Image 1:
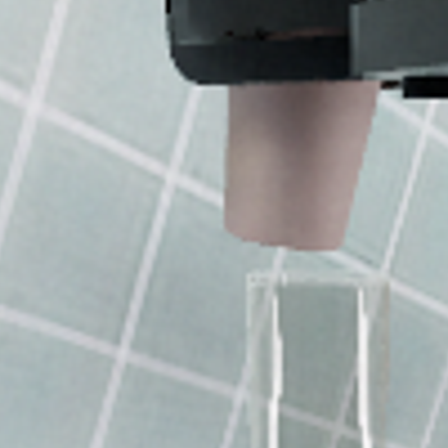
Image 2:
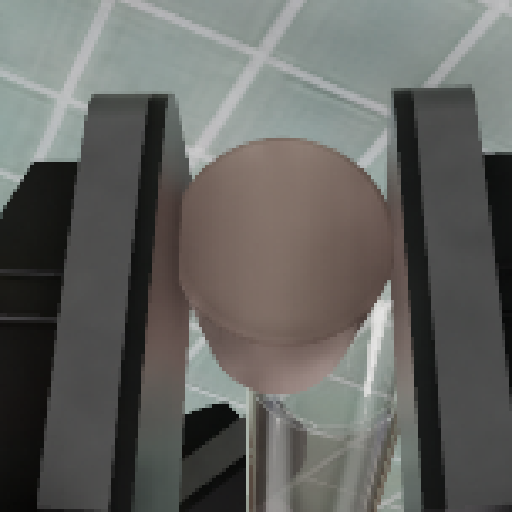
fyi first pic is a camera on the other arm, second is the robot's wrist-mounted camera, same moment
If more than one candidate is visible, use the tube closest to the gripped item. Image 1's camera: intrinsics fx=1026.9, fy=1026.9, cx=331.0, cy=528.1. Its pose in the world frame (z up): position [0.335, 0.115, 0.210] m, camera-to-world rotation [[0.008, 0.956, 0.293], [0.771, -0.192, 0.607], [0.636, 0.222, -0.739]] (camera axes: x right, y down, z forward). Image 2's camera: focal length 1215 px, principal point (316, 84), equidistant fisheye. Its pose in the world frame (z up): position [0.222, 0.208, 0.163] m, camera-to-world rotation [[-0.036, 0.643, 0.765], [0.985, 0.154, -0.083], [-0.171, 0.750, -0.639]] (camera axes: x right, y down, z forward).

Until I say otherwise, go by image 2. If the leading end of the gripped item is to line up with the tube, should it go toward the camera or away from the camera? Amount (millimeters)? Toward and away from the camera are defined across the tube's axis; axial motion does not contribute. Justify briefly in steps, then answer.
Image 2: leading end at (278, 327), tube at (332, 354)
Image 1: leading end at (282, 239), tube at (318, 273)
Let g be the gap along the axis, d the offset away from image 2's camera, and s the offset to the right in image 2
s ≈ -6.1 mm
In image 2 it looks 2.1 mm out along the axis: 0.46 g + 0.89 d + 0.04 s = 2.1
In image 1 it looks 4.3 mm out along the axis: 1.0 g + 0.04 d + 0.04 s = 4.3
Solving: g = 4.5 mm, d = 0.3 mm
Final answer: Toward, 0.3 mm
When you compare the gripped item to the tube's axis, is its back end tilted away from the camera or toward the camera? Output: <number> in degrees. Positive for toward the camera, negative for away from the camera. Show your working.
If it were straight, the gripped item would be seen about 28° from end-on
It's seen about 17° from end-on
Its back end leans 28 - 17 = 11° toward the camera, so its leading end points away from the camera
Final answer: 11
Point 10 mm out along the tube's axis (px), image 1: (319, 195)
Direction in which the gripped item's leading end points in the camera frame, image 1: [-0.16, 0.90, 0.41]
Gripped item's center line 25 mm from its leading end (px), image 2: (283, 246)
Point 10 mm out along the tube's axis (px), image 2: (337, 310)
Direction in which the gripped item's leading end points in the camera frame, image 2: [-0.05, 0.47, 0.88]
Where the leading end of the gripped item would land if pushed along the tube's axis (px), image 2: (277, 346)
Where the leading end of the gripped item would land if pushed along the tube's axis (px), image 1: (283, 275)
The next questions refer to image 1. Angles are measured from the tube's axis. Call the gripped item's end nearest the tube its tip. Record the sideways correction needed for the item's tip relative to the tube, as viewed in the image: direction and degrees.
Right, 8°
